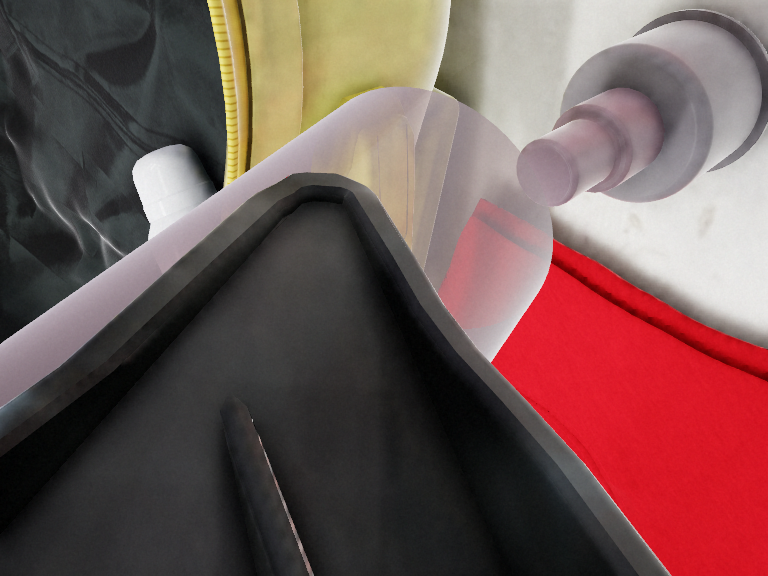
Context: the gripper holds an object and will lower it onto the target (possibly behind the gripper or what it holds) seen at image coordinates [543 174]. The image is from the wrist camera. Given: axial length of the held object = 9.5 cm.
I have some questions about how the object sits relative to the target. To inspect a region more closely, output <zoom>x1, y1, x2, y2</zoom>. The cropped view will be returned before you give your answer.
<zoom>120, 50, 580, 510</zoom>
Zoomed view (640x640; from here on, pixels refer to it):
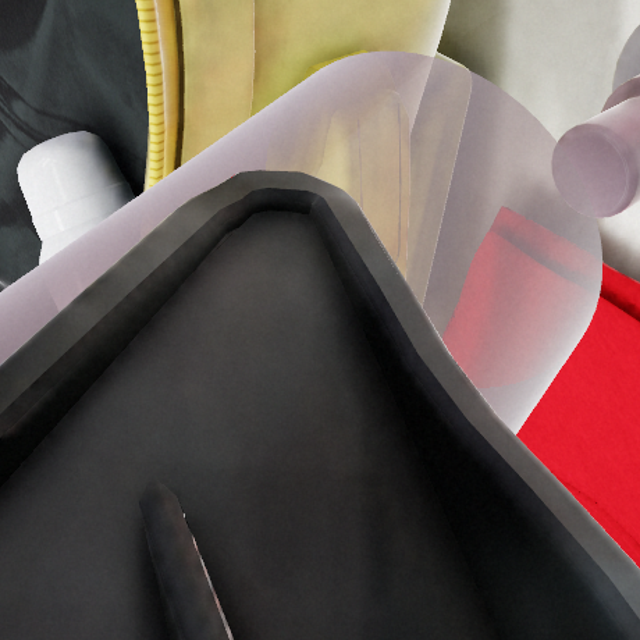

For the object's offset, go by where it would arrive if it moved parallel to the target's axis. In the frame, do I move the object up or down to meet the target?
down

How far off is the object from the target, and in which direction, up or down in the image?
4.1 mm up

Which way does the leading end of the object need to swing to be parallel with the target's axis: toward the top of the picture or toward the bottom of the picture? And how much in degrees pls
11.7 degrees down

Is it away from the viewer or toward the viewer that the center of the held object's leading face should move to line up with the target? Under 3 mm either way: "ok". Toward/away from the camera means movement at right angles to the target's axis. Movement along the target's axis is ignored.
Away

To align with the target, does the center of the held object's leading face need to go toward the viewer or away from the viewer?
Away

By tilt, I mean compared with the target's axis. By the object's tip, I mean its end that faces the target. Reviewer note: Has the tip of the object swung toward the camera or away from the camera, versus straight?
The tip has swung 5.0° away from the camera.

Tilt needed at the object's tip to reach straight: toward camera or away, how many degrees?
Toward, 5.0°
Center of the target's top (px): [589, 173]
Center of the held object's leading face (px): [421, 233]
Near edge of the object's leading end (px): [563, 149]
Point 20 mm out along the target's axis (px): [518, 213]
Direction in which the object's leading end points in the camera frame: [0.50, -0.54, 0.68]
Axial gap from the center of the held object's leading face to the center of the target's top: 43.3 mm
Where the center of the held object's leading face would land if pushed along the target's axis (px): [595, 142]
